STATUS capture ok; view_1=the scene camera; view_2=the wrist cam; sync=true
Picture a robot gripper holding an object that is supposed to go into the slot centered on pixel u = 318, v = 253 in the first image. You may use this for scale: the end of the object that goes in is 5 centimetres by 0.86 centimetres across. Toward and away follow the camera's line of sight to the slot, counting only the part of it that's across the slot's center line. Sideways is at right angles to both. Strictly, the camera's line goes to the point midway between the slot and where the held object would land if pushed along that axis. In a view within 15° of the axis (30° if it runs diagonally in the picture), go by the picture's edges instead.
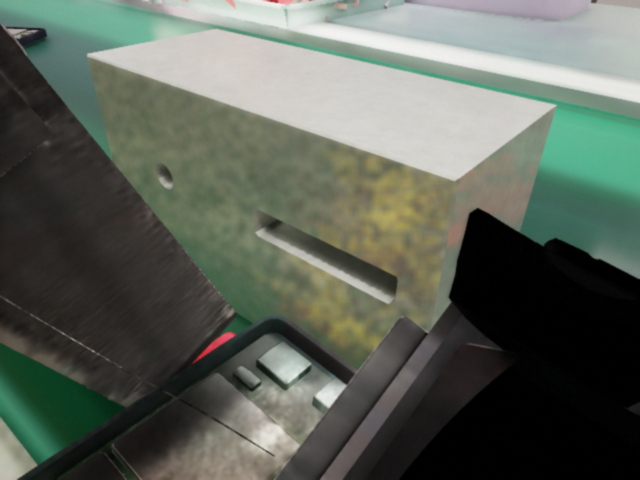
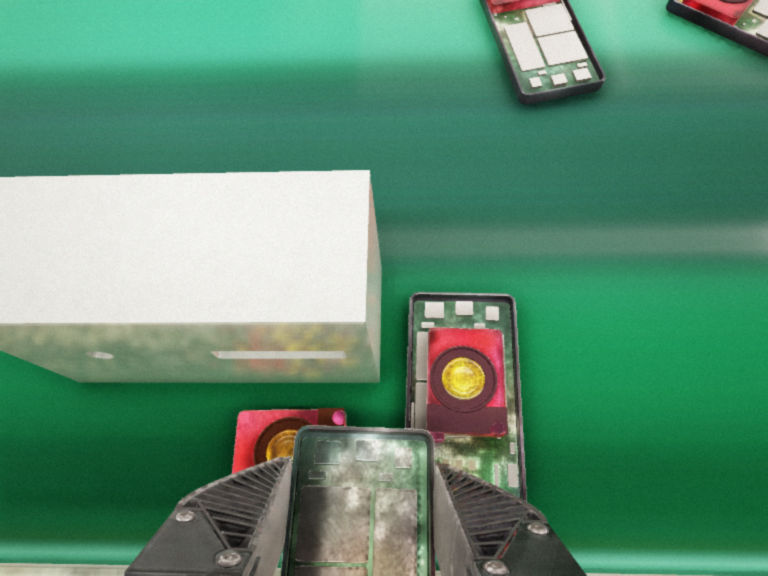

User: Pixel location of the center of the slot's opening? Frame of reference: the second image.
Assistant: (279, 354)
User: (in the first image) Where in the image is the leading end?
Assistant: (357, 383)
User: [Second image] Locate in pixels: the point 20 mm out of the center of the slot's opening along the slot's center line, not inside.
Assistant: (274, 407)
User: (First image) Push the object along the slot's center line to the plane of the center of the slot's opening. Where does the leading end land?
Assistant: (422, 316)
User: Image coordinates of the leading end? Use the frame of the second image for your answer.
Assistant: (365, 429)
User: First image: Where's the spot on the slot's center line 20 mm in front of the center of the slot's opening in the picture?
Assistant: (267, 288)
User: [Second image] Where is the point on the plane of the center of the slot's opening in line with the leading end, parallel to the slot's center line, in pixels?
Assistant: (367, 357)
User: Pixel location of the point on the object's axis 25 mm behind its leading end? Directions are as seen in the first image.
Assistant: (273, 463)
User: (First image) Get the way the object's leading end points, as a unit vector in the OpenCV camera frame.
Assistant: [0.64, -0.38, 0.67]
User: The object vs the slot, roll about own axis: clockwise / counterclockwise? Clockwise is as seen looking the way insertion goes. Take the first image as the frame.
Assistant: clockwise
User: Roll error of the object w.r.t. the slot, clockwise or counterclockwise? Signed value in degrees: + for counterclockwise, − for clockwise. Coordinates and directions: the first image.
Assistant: -6.1
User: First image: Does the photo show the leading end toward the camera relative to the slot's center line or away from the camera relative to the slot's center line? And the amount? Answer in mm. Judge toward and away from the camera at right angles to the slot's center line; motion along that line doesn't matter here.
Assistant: toward, 15.8 mm
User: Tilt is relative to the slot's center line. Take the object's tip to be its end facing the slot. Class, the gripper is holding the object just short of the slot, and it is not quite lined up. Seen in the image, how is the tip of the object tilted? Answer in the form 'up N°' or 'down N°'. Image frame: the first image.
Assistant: down 2.0°
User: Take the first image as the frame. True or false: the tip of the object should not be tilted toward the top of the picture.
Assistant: False
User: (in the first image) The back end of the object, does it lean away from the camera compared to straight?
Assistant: No
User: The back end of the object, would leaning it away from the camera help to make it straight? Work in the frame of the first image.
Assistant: Yes
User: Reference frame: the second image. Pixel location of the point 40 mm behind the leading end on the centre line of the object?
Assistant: (360, 551)
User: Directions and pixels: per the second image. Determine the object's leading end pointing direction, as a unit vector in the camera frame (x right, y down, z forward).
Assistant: [0.02, -0.89, 0.45]
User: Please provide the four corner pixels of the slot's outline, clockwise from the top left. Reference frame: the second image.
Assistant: (209, 351), (344, 351), (347, 358), (218, 358)
